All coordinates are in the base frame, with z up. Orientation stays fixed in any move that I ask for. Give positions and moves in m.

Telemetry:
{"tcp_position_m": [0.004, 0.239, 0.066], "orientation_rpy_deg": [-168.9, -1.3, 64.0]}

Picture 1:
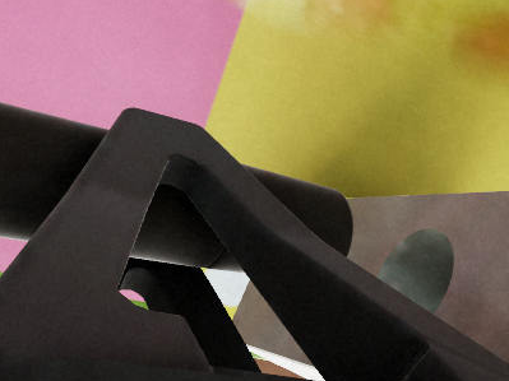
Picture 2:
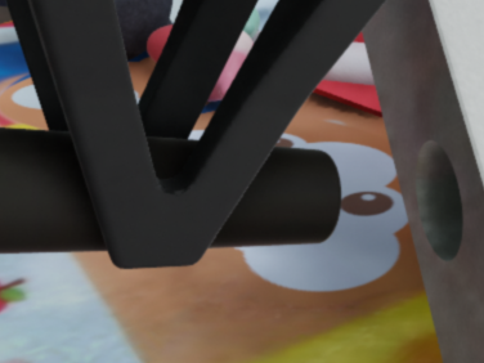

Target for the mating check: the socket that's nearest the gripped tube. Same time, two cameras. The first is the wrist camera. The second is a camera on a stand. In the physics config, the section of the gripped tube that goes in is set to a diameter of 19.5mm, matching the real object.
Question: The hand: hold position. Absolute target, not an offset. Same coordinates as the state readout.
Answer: [0.004, 0.239, 0.066]
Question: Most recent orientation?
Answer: [-168.9, -1.3, 64.0]
